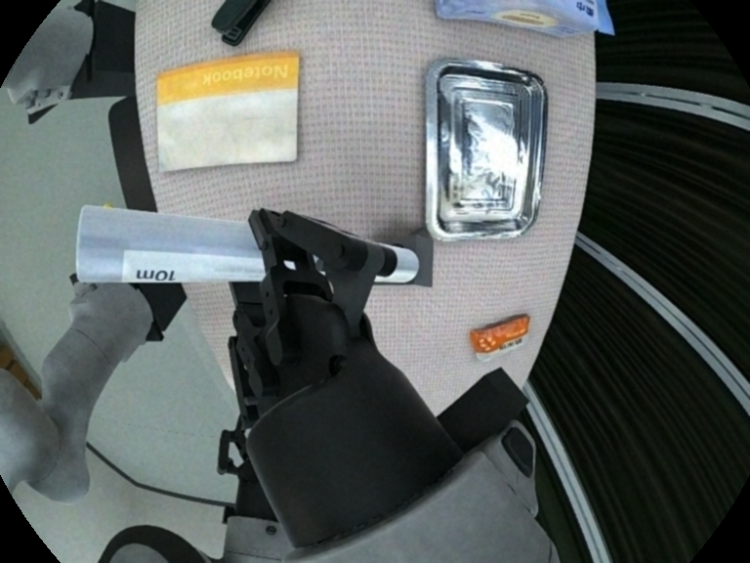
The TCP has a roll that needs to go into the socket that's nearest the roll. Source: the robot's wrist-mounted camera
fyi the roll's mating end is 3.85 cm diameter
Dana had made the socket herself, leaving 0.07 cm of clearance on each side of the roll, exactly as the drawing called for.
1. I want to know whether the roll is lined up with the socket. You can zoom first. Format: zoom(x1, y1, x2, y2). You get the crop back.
zoom(360, 210, 460, 310)
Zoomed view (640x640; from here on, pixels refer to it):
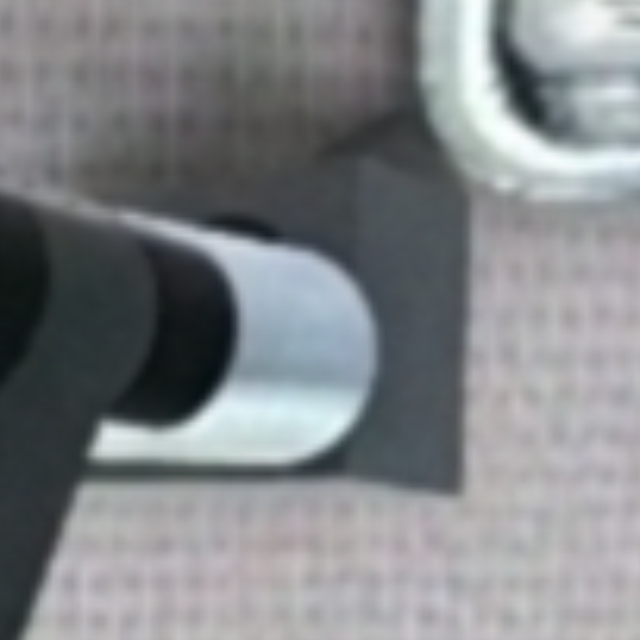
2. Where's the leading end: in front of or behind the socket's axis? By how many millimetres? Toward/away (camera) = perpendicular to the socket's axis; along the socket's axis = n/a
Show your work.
Leading end at (285, 355), socket at (221, 316)
Gap along the axis ≈ 9.4 mm
Pushed straight in, it lands at (315, 363)
Its miss has a component of 102.7 px toward the viewer
Scale that way ≈ 4.13 px/mm
Offset = 102.7 / 4.13 = 24.9 mm
Answer: 24.9 mm in front
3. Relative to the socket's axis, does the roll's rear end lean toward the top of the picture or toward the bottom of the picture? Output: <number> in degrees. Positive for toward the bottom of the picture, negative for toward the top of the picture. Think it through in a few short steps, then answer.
Leading end at (285, 355)
10 mm back along its center line: (256, 353)
If it were straight, that would be at (250, 347)
The difference has a component of 4.0 px toward the bottom of the picture
At about 5.69 px/mm, that's 4.0 / 5.69 = 0.7 mm
Its rear end leans asin(0.7 / 10) = 4° that way, so its leading end points toward the top of the picture
Answer: 4
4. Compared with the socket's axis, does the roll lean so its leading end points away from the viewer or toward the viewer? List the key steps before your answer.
Leading end at (285, 355)
10 mm back along its center line: (256, 353)
If it were straight, that would be at (250, 347)
The difference has a component of 6.3 px toward the viewer
At about 4.4 px/mm, that's 6.3 / 4.4 = 1.4 mm
Its rear end leans asin(1.4 / 10) = 8° that way, so its leading end points away from the viewer
Answer: Away
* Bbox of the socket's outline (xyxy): [144, 215, 305, 417]
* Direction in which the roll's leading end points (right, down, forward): [0.59, 0.00, 0.81]
